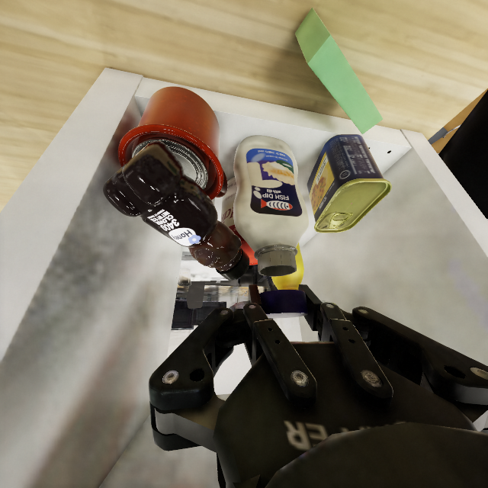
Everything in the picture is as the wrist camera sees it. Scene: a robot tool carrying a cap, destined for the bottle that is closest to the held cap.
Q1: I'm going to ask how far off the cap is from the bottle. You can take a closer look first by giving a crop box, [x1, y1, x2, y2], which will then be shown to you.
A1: [230, 240, 330, 340]
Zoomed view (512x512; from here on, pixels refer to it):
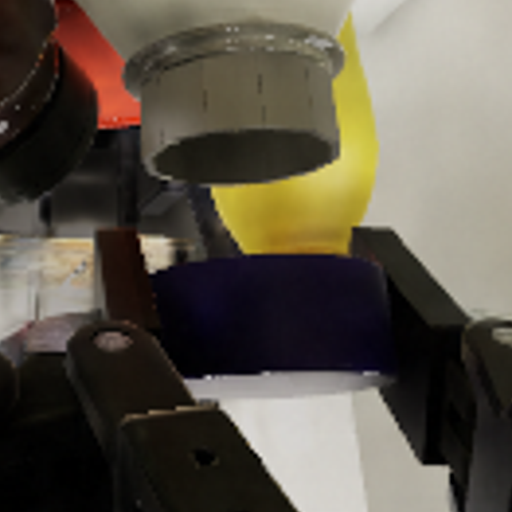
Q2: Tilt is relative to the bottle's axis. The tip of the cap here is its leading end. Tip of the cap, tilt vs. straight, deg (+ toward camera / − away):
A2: -2°
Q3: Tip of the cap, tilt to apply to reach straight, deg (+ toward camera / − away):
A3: 2°
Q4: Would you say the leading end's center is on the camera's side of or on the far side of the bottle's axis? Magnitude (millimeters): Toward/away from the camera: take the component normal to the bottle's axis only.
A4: Unclear from this view: somewhere between 10.0 mm to the camera's side and 1.0 mm to the far side. I'd look again from closer, or from another side.
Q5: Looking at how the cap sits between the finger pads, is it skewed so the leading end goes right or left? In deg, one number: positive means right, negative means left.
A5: 0
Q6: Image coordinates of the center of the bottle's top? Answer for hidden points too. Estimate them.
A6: (240, 159)
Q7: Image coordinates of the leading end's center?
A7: (255, 279)
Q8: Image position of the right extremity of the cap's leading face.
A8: (383, 272)
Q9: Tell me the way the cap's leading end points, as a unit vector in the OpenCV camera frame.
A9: [-0.01, -0.89, 0.47]
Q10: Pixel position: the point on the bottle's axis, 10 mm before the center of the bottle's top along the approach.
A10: (246, 215)
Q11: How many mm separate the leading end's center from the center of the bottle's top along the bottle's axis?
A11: 21.2 mm
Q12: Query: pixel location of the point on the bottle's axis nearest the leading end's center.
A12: (253, 281)
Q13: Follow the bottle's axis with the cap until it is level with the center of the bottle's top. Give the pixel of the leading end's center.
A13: (242, 156)
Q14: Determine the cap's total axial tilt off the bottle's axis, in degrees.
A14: 2°
